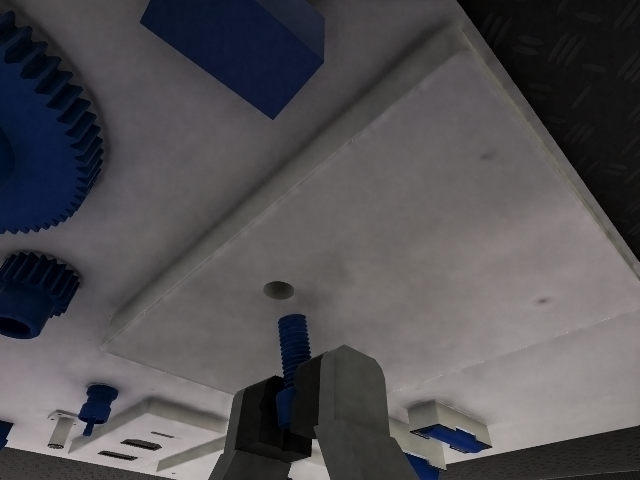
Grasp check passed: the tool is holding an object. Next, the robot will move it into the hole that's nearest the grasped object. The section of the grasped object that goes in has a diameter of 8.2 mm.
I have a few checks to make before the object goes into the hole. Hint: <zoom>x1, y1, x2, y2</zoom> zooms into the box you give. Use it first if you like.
<zoom>240, 260, 360, 380</zoom>
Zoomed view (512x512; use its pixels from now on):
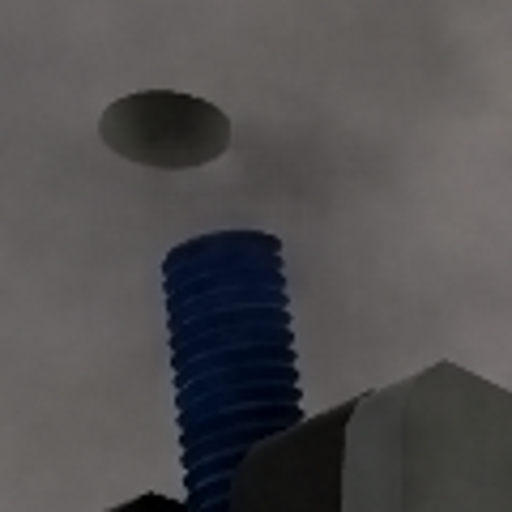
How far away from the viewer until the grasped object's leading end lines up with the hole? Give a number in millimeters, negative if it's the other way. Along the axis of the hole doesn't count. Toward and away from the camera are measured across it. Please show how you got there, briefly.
Leading end at (221, 251), hole at (165, 132)
Gap along the axis ≈ 6.6 mm
Pushed straight in, it lands at (227, 168)
Its miss has a component of 31.7 px away from the viewer
Scale that way ≈ 8.22 px/mm
Offset = 31.7 / 8.22 = 3.9 mm
=> -3.9
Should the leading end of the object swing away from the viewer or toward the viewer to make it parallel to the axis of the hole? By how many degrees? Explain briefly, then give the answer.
If it were straight, the object would be seen about 59° from end-on
It's seen about 69° from end-on
Its back end leans 69 - 59 = 10° away from the viewer, so its leading end points toward the viewer
=> 10° away
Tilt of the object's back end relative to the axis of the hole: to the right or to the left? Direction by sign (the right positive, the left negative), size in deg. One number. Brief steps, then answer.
Leading end at (221, 251)
10 mm back along its center line: (238, 397)
If it were straight, that would be at (211, 388)
The difference has a component of 28.4 px to the right
At about 15.66 px/mm, that's 28.4 / 15.66 = 1.8 mm
Its back end leans asin(1.8 / 10) = 10° that way, so its leading end points to the left
=> 10
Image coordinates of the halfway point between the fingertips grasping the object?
(279, 472)
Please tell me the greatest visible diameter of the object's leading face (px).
122
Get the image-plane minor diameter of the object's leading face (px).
44
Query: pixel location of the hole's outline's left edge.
(98, 127)
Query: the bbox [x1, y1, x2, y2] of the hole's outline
[99, 93, 231, 169]
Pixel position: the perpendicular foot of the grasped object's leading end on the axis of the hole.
(157, 215)
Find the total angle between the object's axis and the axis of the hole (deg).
14
